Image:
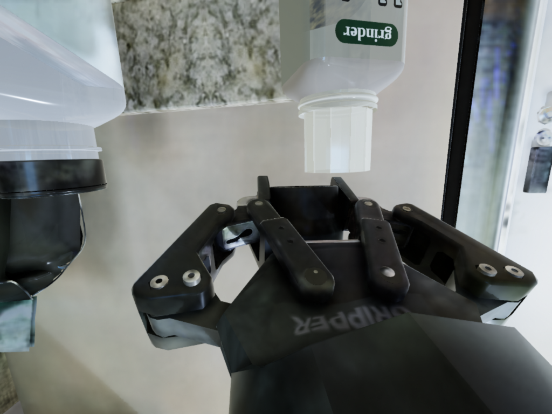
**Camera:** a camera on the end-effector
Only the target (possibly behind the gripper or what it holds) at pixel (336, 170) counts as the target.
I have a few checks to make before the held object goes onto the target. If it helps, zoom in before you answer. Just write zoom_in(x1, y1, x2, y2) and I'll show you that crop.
zoom_in(180, 90, 440, 350)
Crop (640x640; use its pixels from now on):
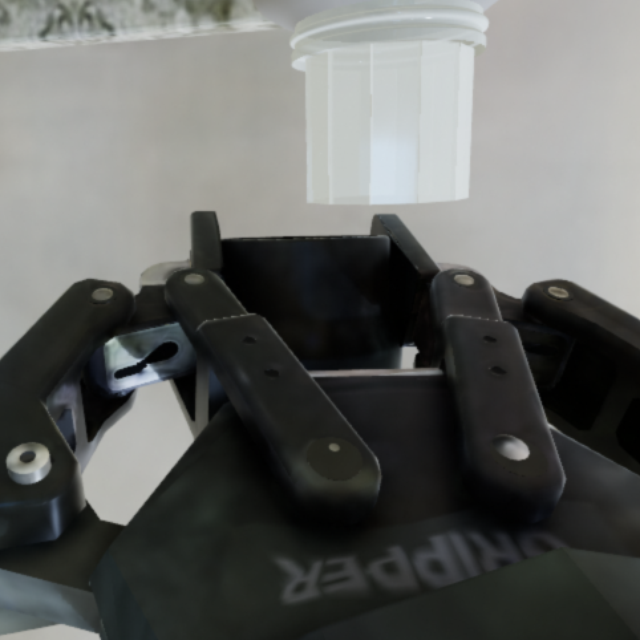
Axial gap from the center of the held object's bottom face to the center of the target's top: 9.1 mm
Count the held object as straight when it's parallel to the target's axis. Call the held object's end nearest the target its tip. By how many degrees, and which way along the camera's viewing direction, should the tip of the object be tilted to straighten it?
5.7° toward the camera
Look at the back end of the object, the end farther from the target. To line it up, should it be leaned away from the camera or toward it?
Away
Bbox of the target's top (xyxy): [307, 195, 466, 204]
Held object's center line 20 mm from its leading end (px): [299, 311]
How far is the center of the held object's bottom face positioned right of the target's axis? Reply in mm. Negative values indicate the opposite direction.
-22.4
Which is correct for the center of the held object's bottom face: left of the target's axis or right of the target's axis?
Left
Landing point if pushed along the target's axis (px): [298, 202]
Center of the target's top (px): [384, 199]
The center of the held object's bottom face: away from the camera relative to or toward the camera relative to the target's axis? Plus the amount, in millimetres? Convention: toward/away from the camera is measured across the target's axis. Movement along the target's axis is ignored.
Unclear from this view: somewhere between 10.0 mm toward and 7.0 mm away. A closer look or another angle would help.
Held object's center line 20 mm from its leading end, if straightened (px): [299, 309]
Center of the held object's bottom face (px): [298, 236]
